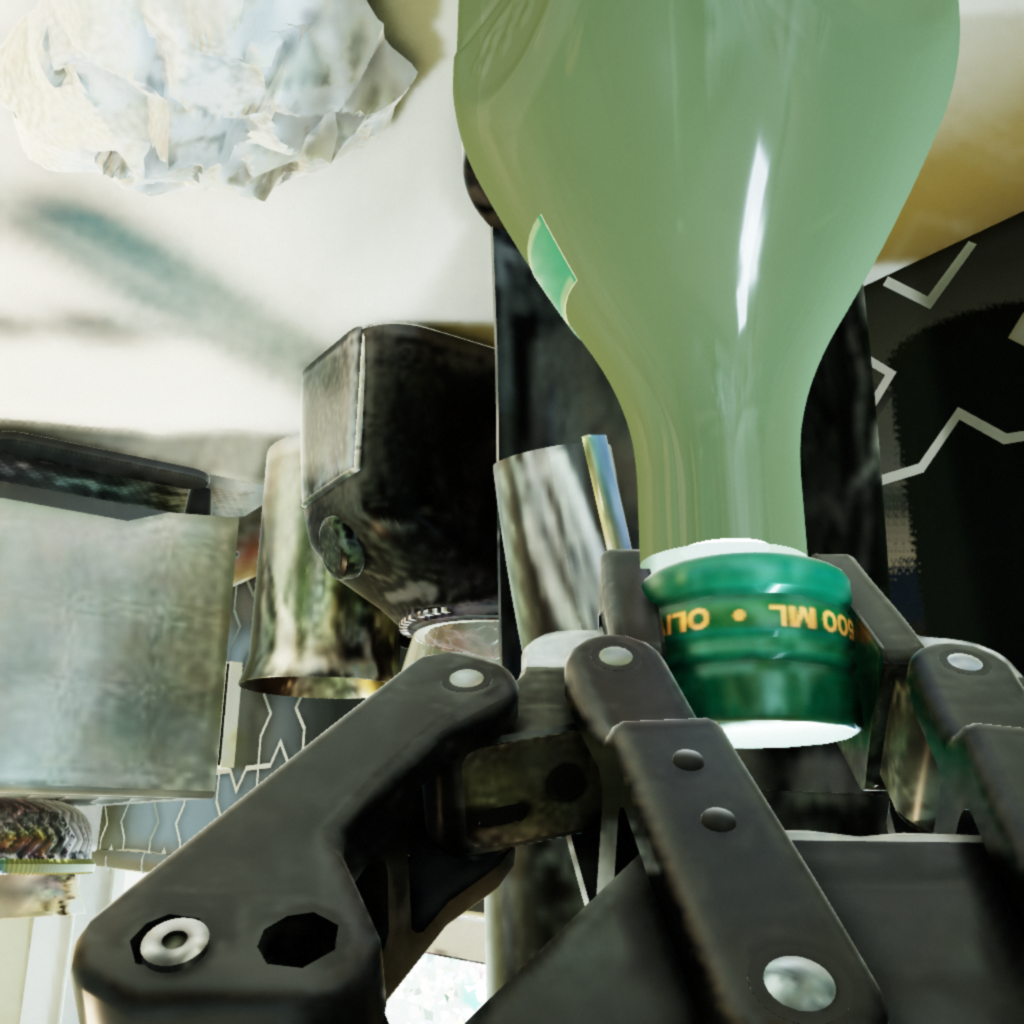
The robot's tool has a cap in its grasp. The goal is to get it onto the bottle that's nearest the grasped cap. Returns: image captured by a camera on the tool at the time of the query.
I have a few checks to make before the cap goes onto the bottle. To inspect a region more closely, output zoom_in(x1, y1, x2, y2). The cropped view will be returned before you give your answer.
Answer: zoom_in(530, 440, 920, 830)
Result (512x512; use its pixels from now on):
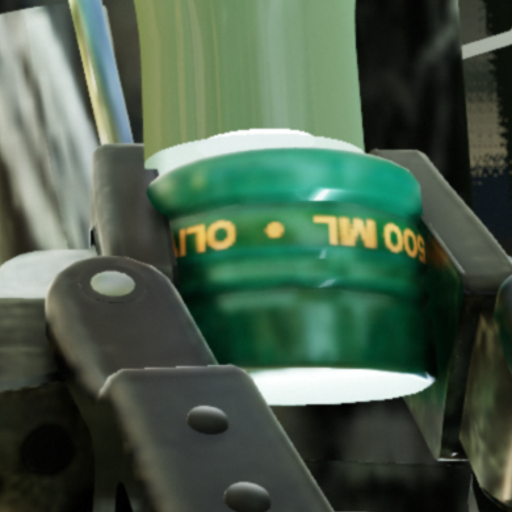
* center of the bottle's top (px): (252, 163)
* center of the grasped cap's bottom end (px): (278, 185)
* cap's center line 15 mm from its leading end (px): (286, 314)
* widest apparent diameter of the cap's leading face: 275 px
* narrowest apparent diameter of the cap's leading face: 76 px
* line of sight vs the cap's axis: 73.7°
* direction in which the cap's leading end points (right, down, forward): [0.02, -0.94, 0.35]
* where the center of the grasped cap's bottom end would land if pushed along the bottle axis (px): (276, 161)
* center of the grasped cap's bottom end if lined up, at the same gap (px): (254, 186)
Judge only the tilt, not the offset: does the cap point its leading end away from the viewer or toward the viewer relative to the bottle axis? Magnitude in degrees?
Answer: 3.0° away
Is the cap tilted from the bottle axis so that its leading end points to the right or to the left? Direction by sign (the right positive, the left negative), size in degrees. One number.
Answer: 0.2
